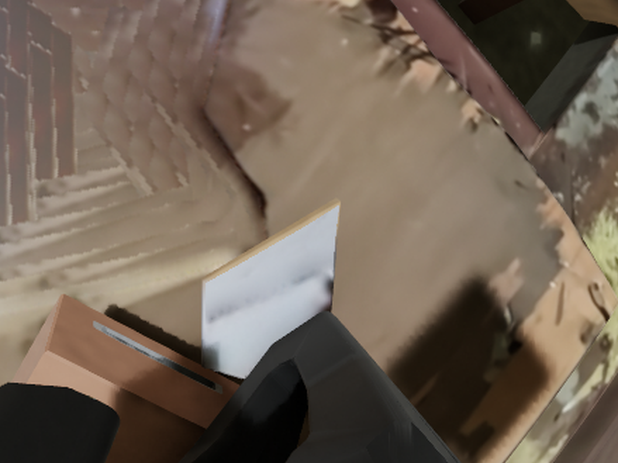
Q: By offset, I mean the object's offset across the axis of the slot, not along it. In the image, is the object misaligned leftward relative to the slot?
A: No

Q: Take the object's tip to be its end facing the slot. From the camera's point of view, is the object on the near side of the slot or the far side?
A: The far side.

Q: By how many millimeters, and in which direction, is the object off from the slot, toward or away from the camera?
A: 3.8 mm away from the camera

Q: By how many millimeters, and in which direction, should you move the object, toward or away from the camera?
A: 3.8 mm toward the camera
